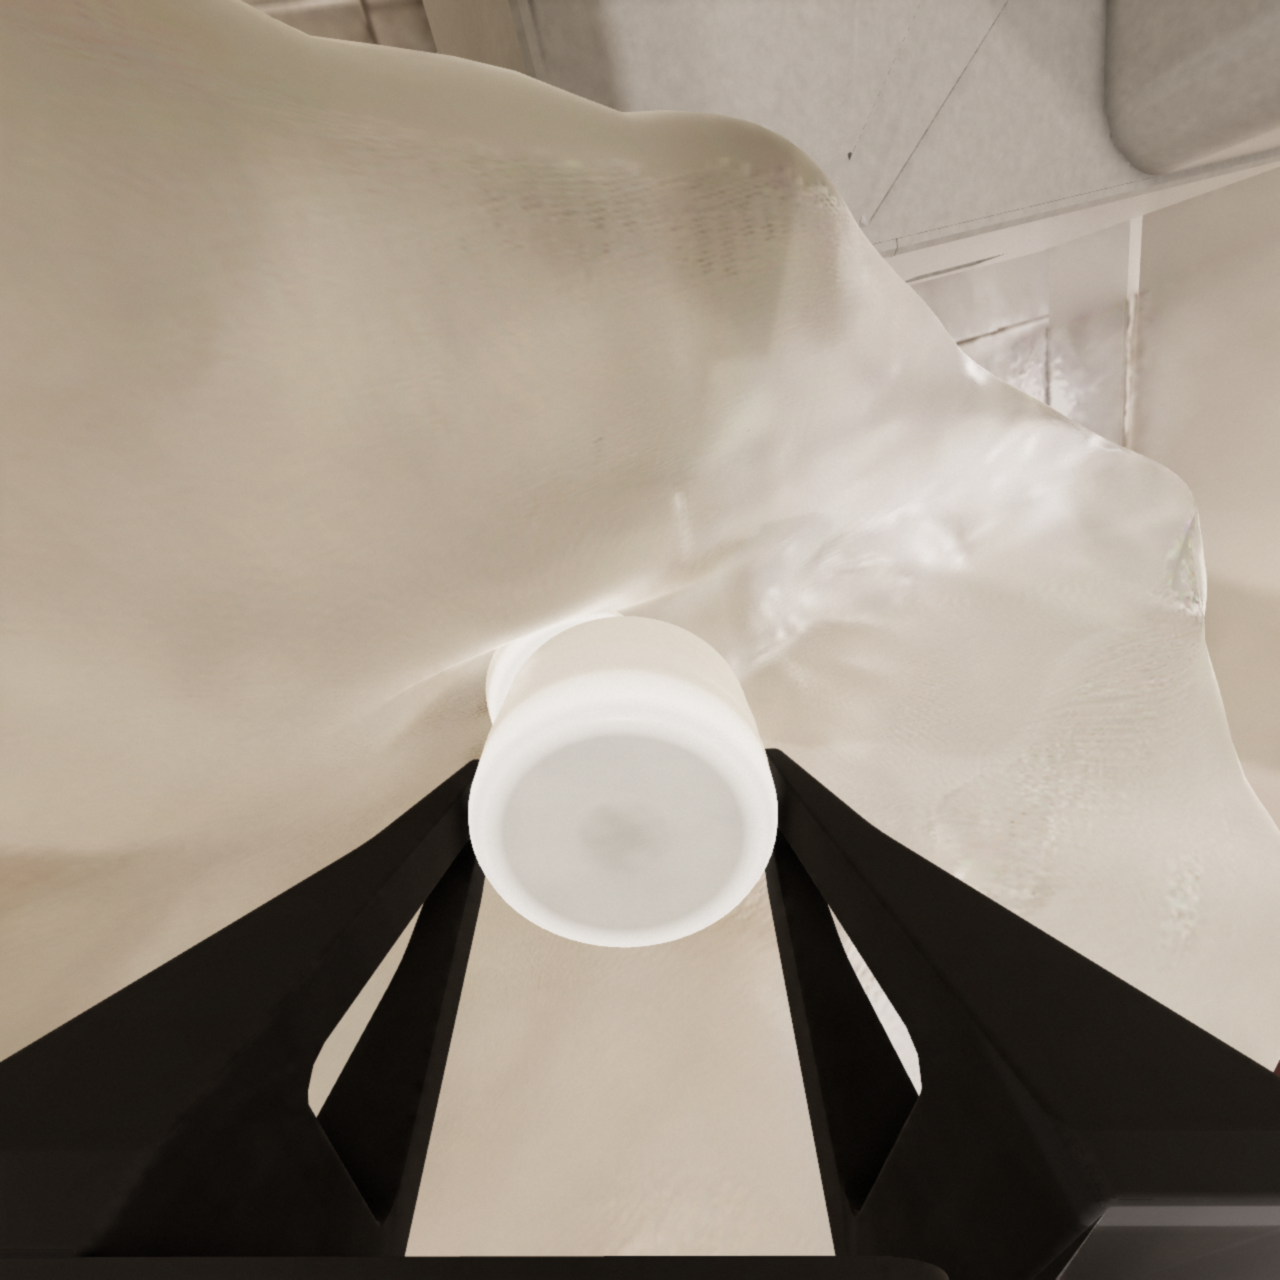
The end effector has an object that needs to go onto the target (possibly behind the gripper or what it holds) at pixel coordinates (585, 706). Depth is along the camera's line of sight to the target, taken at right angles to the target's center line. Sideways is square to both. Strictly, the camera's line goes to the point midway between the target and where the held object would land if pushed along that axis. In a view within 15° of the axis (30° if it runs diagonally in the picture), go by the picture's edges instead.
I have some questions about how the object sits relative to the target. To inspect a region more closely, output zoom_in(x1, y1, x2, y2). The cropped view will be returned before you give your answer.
zoom_in(270, 440, 800, 970)
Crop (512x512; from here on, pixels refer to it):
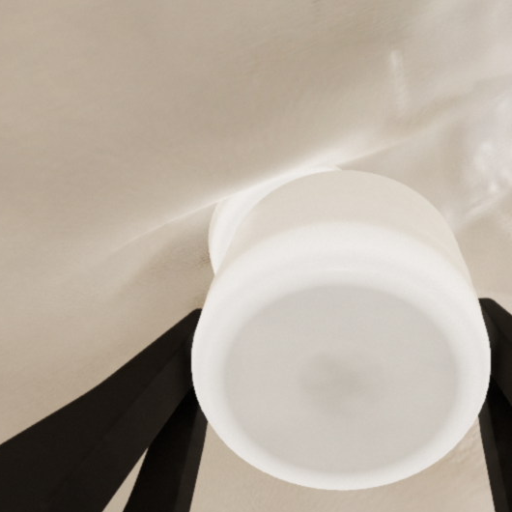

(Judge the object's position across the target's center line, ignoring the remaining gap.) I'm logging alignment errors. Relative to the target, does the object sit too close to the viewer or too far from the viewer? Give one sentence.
It sits too close to the viewer.

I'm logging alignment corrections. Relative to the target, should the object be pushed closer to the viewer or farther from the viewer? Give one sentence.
It should be pushed farther from the viewer.

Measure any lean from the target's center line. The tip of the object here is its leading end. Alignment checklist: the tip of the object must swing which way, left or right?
left

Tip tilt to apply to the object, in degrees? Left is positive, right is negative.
+17.0°

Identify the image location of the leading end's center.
(344, 281)

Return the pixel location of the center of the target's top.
(304, 257)

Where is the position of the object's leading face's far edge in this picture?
(392, 368)

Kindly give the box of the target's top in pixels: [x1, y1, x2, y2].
[219, 176, 384, 333]

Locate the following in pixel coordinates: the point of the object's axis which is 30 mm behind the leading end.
(341, 368)

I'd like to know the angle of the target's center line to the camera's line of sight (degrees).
26.1°

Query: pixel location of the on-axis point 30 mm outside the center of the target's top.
(330, 304)

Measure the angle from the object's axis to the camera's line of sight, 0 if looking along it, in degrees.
30.5°

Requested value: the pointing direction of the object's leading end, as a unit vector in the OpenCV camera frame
[0.00, -0.37, 0.93]

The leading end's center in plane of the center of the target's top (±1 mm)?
no

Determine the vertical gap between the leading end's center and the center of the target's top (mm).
40 mm

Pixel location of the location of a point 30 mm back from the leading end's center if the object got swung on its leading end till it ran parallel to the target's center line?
(390, 353)
